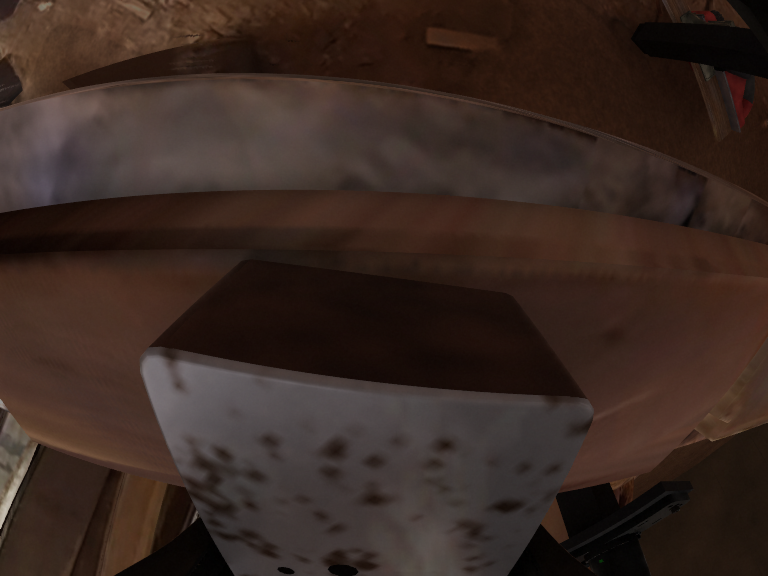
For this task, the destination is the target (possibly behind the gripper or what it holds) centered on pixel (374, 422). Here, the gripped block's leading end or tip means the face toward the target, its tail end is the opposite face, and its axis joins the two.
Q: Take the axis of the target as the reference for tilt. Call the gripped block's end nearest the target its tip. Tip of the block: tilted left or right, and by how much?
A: Right by 3°

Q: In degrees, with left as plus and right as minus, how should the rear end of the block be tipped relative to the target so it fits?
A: -3°

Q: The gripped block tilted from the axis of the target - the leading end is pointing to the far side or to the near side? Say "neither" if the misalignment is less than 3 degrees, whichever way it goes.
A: Far side

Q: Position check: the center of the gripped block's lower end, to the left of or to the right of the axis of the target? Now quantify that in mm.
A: 1 mm left

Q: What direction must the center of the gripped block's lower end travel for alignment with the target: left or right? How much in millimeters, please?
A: 1 mm right

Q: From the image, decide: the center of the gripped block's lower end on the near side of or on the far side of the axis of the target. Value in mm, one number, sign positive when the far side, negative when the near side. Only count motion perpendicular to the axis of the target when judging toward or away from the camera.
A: 6

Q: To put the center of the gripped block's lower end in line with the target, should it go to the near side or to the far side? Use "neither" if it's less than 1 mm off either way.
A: Near side

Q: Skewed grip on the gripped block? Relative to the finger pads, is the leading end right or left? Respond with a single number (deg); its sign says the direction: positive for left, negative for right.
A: 0
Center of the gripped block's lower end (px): [372, 481]
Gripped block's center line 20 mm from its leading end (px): [369, 539]
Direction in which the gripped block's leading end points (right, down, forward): [0.01, -0.37, 0.93]
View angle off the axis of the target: 55 degrees
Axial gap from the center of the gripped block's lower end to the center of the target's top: 17 mm
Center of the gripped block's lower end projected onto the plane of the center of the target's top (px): [370, 433]
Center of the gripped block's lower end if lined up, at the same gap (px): [376, 472]
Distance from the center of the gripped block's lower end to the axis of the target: 6 mm
